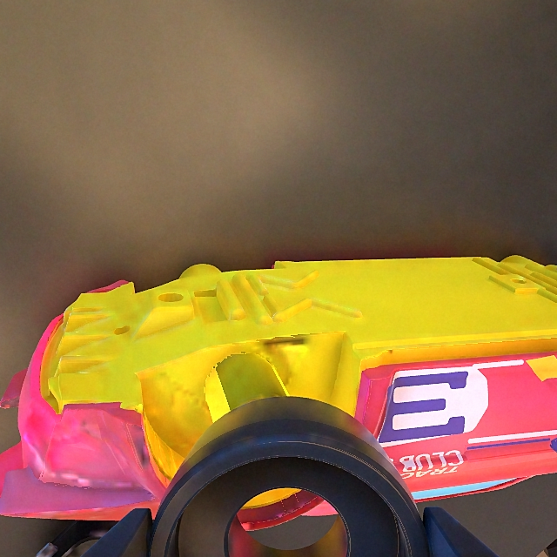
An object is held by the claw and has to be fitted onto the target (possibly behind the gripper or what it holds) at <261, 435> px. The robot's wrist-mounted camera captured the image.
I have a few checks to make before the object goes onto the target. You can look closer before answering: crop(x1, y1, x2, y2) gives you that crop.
crop(60, 217, 400, 557)
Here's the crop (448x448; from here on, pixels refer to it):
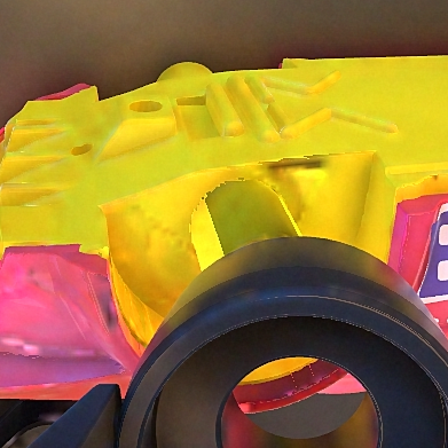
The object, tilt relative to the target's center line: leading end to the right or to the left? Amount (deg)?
11 deg right
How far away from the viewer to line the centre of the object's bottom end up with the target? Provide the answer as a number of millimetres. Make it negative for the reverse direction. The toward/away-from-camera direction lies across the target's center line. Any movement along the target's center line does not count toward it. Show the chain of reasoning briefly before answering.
Leading end at [299, 373], target at [265, 287]
Gap along the axis ≈ 20.4 mm
Pushed straight on, it lands at [268, 297]
Its miss has a component of 10.1 px away from the viewer
Scale that way ≈ 4.67 px/mm
Offset = 10.1 / 4.67 = 2.2 mm
Answer: -2.2
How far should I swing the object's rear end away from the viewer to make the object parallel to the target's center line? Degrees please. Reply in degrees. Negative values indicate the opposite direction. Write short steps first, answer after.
Leading end at [299, 373]
10 mm back along its center line: [299, 410]
If it were straight, that would be at [318, 419]
The difference has a component of 13.9 px toward the viewer
At about 5.42 px/mm, that's 13.9 / 5.42 = 2.6 mm
Its rear end leans asin(2.6 / 10) = 15° that way, so its leading end points away from the viewer
Answer: 15
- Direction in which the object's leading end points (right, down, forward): [0.01, -0.14, 0.99]
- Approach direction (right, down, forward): [-0.25, -0.31, 0.92]
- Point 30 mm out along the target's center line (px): [314, 406]
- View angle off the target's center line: 36 deg
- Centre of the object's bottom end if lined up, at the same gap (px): [296, 362]
